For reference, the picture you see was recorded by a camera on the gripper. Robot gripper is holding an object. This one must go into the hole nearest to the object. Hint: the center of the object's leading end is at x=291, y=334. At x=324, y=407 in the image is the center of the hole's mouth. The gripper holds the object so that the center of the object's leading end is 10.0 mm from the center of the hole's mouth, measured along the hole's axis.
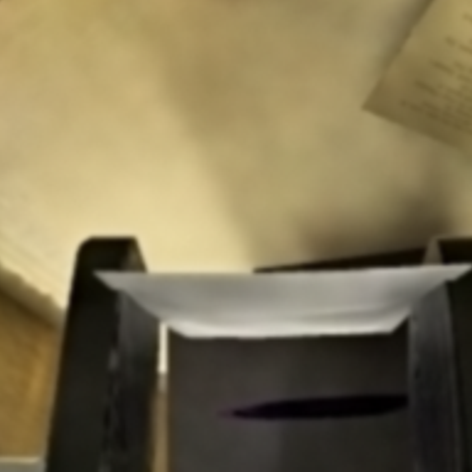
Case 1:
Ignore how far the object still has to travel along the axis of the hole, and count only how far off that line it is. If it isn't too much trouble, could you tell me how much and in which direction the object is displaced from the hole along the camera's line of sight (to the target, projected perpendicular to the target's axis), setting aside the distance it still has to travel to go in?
9.1 mm away from the camera
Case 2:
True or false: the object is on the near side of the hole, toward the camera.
False
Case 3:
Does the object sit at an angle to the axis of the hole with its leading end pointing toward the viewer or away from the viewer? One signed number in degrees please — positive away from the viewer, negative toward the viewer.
16
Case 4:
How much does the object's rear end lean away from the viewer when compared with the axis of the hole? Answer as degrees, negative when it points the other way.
-16
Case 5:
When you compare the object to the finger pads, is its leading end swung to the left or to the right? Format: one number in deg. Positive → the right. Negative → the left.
3
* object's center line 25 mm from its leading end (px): x=286, y=318
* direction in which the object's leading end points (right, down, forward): [0.05, 0.31, 0.95]
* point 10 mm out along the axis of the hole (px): x=310, y=404
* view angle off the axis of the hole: 15 deg
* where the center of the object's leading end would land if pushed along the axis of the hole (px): x=305, y=343
